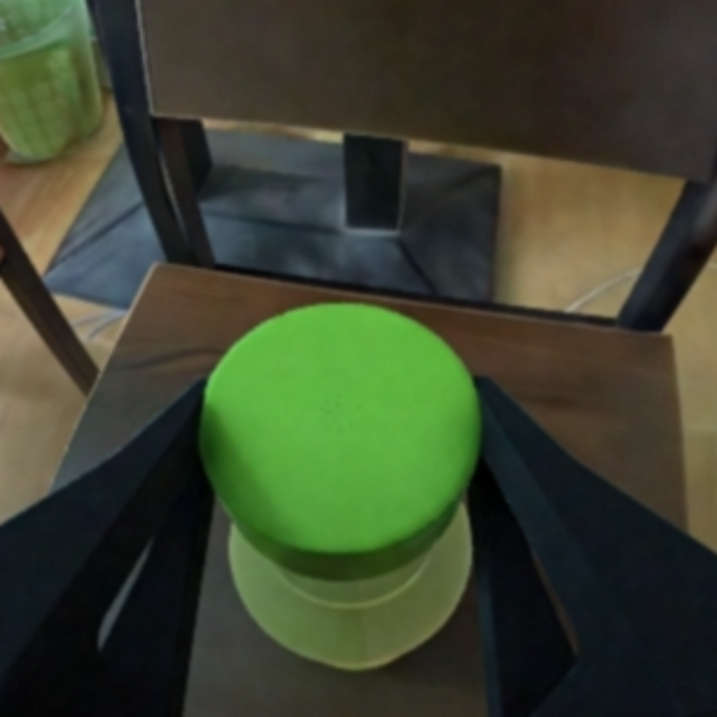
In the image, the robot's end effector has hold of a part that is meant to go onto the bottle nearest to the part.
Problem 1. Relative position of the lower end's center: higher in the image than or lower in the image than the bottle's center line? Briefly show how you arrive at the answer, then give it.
Lower end at x=342, y=464, bottle at x=347, y=515
Gap along the axis ≈ 24.2 mm
Pushed straight on, it lands at x=345, y=496
Its miss has a component of 19.1 px toward the top of the picture
Scale that way ≈ 4.1 px/mm
Offset = 19.1 / 4.1 = 4.7 mm
=> higher
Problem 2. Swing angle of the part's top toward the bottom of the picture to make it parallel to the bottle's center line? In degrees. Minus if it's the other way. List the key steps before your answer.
Lower end at x=342, y=464
20 mm back along its center line: x=339, y=419
If it were straight, that would be at x=338, y=426
The difference has a component of 7.6 px toward the top of the picture
At about 5.44 px/mm, that's 7.6 / 5.44 = 1.4 mm
Its top leans asin(1.4 / 20) = 4° that way, so its lower end points toward the bottom of the picture
=> 4
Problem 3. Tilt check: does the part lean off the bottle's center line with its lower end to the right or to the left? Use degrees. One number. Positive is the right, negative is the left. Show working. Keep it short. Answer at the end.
Lower end at x=342, y=464
20 mm back along its center line: x=339, y=419
If it were straight, that would be at x=338, y=426
The difference has a component of 0.7 px to the right
At about 5.97 px/mm, that's 0.7 / 5.97 = 0.1 mm
Its top leans asin(0.1 / 20) = 0° that way
=> 0
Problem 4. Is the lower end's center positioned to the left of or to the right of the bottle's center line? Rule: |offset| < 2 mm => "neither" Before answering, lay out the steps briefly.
Lower end at x=342, y=464, bottle at x=347, y=515
Gap along the axis ≈ 24.2 mm
Pushed straight on, it lands at x=345, y=496
Its miss has a component of 2.1 px to the left
Scale that way ≈ 4.38 px/mm
Offset = 2.1 / 4.38 = 0.5 mm
=> neither
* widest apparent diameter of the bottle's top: 182 px
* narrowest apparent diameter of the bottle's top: 169 px
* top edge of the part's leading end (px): x=343, y=361
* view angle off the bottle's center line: 14°
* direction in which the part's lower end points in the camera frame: [0.02, 0.70, 0.72]
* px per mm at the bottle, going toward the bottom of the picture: 4.1
